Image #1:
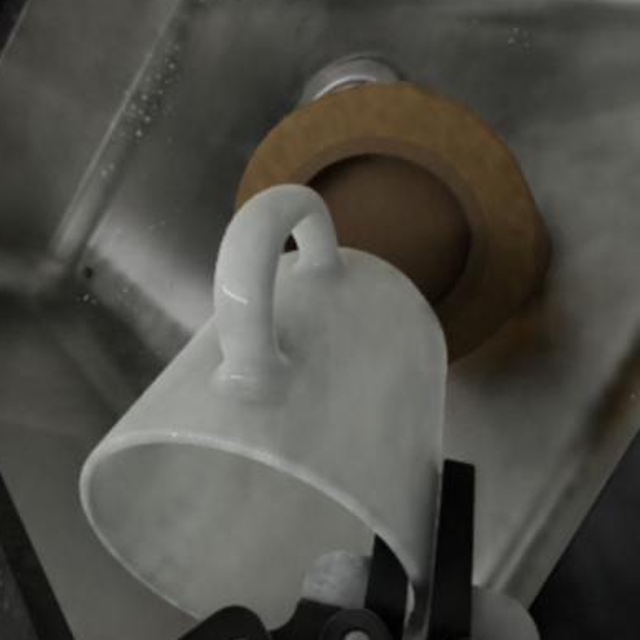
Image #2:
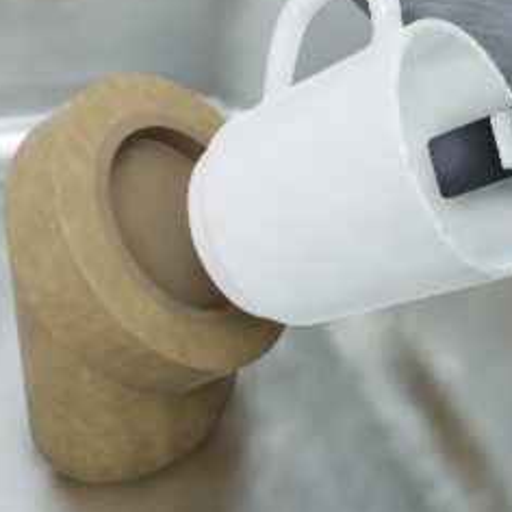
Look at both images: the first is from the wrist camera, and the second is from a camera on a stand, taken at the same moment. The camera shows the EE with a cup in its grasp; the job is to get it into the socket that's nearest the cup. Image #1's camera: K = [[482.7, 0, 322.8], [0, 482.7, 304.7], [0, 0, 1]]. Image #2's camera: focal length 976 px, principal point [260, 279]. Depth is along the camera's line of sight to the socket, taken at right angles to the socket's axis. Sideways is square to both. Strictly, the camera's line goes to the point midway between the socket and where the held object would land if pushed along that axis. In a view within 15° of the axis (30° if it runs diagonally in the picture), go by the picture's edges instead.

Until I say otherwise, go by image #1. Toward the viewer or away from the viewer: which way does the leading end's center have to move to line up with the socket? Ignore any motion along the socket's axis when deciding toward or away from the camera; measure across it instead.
Toward

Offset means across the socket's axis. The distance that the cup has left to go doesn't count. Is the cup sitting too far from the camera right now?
Yes

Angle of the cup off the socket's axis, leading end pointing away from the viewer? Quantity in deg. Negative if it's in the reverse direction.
-6

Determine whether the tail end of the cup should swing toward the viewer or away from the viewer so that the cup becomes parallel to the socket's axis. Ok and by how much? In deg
6° toward
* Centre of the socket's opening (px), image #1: [373, 250]
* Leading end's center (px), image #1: [342, 325]
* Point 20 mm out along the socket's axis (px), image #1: [365, 269]
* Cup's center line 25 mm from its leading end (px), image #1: [324, 370]
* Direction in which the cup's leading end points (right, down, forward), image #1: [0.27, -0.54, 0.80]
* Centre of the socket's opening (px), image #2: [188, 216]
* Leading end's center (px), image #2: [254, 228]
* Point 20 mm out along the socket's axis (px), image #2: [224, 196]
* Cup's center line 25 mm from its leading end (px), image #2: [307, 208]
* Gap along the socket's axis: 3.26 cm
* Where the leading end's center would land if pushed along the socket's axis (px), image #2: [192, 261]
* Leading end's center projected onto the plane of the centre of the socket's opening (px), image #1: [359, 288]
